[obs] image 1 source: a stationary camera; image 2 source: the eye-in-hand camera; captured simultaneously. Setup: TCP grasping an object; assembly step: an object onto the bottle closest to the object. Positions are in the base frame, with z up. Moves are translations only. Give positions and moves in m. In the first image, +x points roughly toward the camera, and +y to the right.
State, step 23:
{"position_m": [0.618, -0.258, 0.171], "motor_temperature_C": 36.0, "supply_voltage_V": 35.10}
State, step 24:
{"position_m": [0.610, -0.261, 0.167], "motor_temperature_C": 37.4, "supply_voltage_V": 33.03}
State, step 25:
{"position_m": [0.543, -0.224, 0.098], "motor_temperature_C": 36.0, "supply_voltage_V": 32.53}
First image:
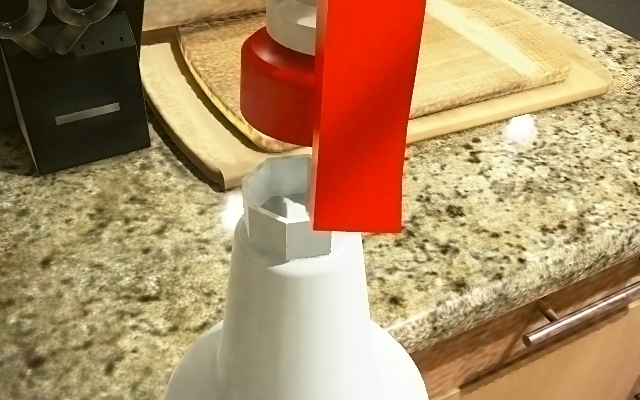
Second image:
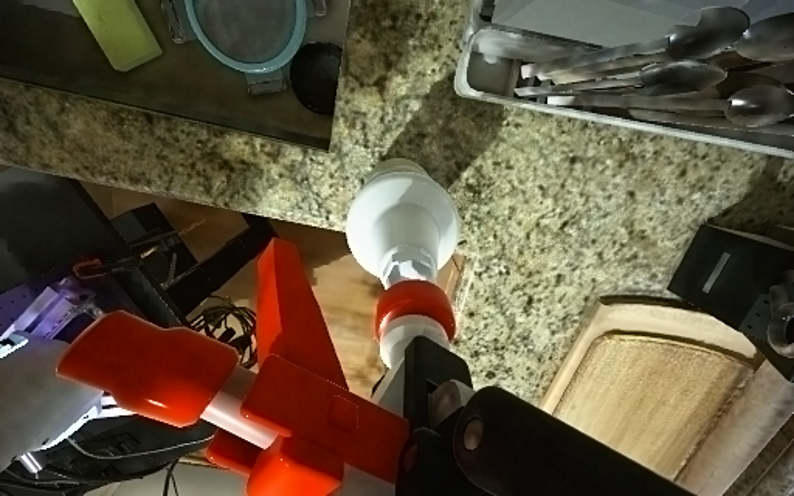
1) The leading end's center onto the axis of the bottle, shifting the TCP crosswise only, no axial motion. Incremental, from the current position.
[0.003, -0.003, 0.000]
